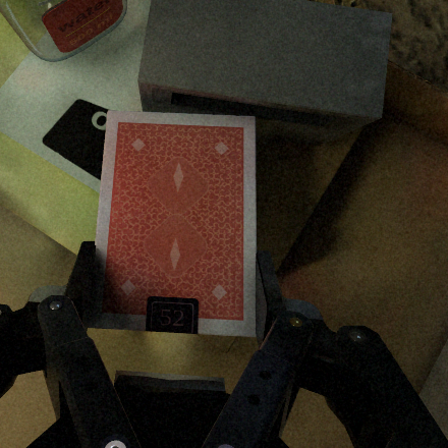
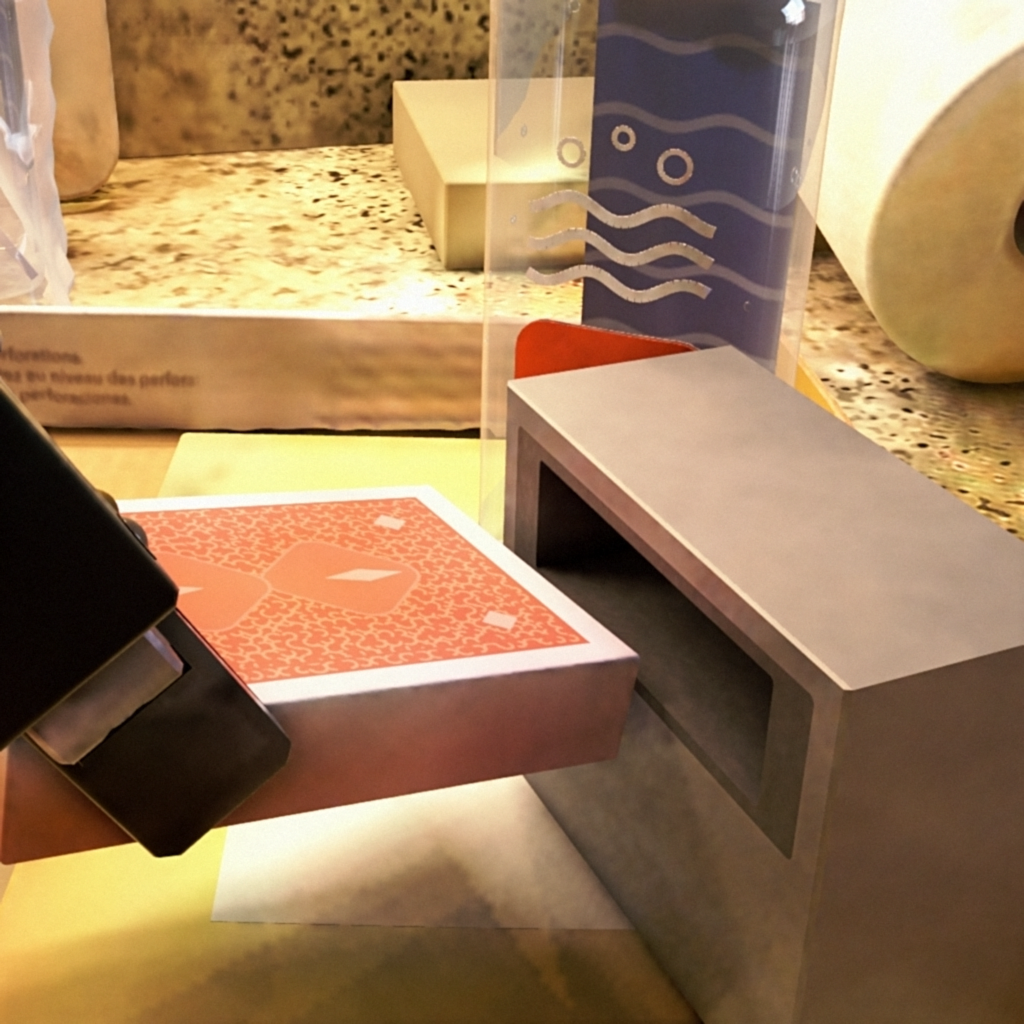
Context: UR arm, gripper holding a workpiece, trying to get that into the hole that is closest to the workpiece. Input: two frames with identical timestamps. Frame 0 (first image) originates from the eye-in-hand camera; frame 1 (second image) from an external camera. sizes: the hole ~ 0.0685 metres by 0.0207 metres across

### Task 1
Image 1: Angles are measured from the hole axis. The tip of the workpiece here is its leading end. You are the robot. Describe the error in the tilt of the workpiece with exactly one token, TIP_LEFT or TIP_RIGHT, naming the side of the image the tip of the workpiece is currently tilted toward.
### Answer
TIP_LEFT
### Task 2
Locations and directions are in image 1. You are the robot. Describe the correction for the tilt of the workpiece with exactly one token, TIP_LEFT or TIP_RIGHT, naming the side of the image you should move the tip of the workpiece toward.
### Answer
TIP_RIGHT
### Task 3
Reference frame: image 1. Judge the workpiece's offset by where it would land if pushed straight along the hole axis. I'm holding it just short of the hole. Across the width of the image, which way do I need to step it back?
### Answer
To the right.
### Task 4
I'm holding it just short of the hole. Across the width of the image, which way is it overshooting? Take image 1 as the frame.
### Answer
To the left.
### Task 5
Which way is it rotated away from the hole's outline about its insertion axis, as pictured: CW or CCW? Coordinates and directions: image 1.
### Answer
CCW
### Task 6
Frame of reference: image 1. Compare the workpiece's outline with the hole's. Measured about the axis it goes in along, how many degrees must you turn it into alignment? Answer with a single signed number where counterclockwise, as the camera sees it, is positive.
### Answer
-2 degrees
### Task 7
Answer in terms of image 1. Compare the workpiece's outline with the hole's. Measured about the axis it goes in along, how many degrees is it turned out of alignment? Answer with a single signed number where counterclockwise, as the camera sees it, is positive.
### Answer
+2 degrees
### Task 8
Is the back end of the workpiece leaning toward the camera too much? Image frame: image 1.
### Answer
Yes
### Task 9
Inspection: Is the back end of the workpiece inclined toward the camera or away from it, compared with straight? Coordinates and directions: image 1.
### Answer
The back end is inclined 10° toward the camera.
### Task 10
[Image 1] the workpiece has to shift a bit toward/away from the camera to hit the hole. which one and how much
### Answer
toward, 11.7 mm
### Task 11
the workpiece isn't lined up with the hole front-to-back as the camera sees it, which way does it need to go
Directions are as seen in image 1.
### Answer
forward, toward the camera
